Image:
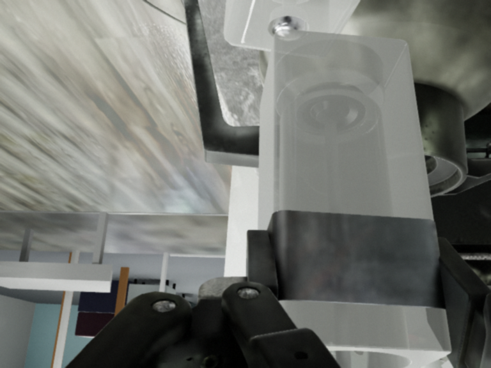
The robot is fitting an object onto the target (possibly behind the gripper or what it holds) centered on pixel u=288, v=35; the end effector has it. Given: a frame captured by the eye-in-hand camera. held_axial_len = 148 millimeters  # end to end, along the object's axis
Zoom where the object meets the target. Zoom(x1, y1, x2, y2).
zoom(210, 0, 460, 250)
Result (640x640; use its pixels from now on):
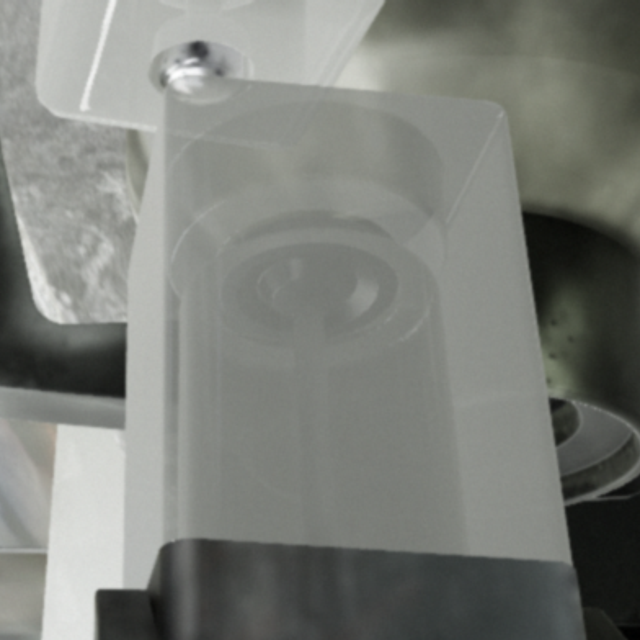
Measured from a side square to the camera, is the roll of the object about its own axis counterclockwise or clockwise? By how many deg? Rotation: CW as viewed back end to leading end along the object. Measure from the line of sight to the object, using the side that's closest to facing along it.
Clockwise, 15 degrees
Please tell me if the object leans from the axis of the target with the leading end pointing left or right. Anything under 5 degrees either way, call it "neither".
neither
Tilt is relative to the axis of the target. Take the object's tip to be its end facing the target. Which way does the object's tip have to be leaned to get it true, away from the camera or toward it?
Toward
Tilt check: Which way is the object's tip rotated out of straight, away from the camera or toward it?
The tip is rotated 9° away from the camera.
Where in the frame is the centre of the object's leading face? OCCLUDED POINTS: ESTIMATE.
[301, 196]
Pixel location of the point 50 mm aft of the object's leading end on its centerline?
[318, 498]
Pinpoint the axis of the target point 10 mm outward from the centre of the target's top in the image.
[197, 147]
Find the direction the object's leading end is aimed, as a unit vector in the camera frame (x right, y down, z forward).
[0.03, -0.88, 0.47]
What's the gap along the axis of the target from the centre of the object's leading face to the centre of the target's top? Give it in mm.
18.2 mm
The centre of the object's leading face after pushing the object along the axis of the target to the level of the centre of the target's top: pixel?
[303, 90]
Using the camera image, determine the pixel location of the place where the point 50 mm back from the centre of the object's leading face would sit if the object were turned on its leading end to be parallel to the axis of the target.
[296, 519]
